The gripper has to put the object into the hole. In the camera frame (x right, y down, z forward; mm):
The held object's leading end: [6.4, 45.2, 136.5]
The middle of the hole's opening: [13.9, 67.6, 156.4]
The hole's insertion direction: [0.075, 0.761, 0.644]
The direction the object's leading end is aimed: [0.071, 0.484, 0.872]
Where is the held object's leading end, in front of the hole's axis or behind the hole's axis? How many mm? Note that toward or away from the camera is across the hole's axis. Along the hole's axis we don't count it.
0.7 mm in front

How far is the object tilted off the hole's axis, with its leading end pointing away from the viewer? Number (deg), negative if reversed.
21

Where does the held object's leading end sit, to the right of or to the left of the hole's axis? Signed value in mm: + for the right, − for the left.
-5.3
